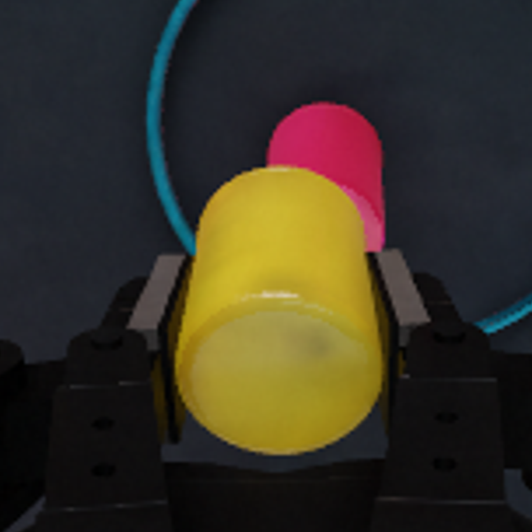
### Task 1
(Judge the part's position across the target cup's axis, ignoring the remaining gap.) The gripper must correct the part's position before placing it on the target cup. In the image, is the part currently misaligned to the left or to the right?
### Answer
To the left

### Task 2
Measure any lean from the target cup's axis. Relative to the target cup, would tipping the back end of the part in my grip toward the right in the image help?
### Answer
No

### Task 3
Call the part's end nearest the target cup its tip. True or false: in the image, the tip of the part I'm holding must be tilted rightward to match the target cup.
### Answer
True

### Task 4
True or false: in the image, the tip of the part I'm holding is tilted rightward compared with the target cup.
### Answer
False
